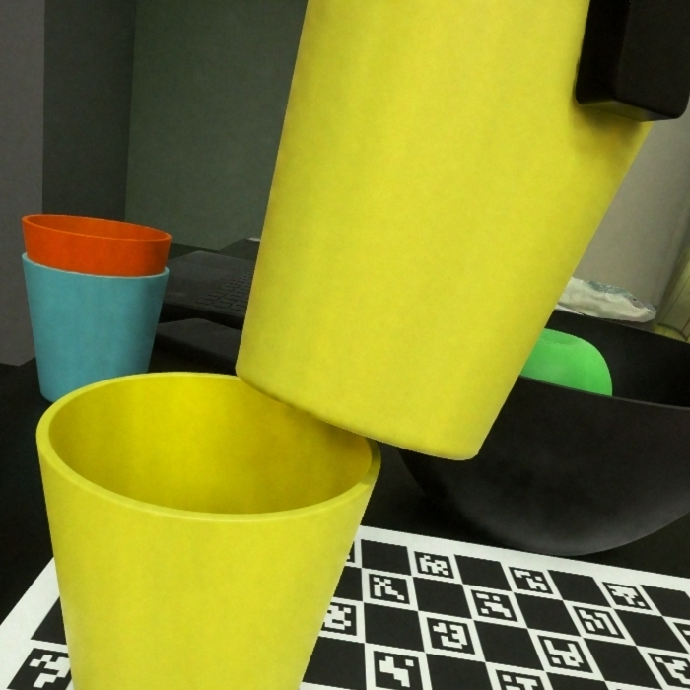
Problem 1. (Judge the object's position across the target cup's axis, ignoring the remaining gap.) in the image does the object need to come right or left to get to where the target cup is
left
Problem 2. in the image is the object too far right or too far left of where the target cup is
too far right
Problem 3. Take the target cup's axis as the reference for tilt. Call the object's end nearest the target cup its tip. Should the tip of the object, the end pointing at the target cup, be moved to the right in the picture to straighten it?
Yes
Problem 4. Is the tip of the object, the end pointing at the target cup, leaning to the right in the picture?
No
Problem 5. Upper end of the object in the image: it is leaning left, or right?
right
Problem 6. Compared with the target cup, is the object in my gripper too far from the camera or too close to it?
It's too close to the camera.
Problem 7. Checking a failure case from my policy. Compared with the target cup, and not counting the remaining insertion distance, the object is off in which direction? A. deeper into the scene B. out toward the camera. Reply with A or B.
B
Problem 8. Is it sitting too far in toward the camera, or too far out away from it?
Too far in toward the camera
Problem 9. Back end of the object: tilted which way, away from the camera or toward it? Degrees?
Away from the camera, 14°
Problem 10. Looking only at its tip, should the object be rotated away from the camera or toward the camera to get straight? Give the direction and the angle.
Away from the camera, 14°
